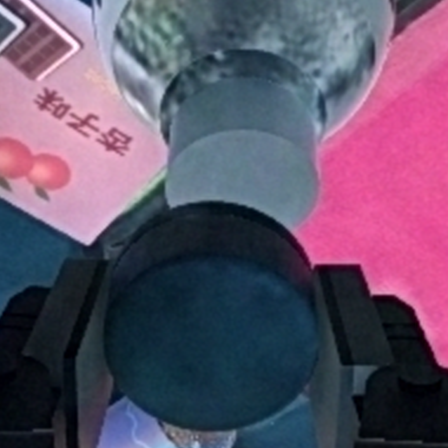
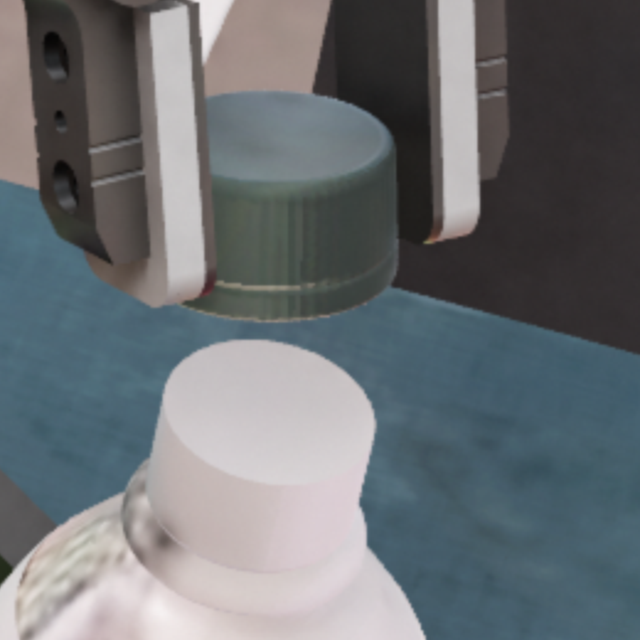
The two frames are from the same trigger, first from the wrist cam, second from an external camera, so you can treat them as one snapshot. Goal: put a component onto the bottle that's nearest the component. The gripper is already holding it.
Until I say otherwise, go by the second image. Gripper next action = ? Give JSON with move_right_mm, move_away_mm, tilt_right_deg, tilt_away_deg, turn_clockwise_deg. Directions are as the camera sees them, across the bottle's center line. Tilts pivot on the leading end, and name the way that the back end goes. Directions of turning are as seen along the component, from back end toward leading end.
{"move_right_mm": 3.9, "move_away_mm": 2.3, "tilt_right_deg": 10, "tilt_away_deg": -14, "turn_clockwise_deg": 0}
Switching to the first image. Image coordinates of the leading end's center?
(212, 290)
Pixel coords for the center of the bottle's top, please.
(242, 190)
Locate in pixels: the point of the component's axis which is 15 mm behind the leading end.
(210, 343)
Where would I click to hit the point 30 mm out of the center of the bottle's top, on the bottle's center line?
(241, 320)
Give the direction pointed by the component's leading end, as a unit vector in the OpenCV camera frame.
[-0.01, -0.24, 0.97]
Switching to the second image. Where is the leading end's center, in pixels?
(267, 267)
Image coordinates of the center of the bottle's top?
(269, 410)
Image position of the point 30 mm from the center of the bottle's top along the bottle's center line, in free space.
(308, 227)
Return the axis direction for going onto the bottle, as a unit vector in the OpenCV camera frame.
[-0.16, 0.75, 0.64]
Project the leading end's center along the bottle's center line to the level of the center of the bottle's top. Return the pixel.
(236, 415)
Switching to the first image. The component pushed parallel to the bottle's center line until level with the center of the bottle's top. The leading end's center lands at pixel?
(216, 187)
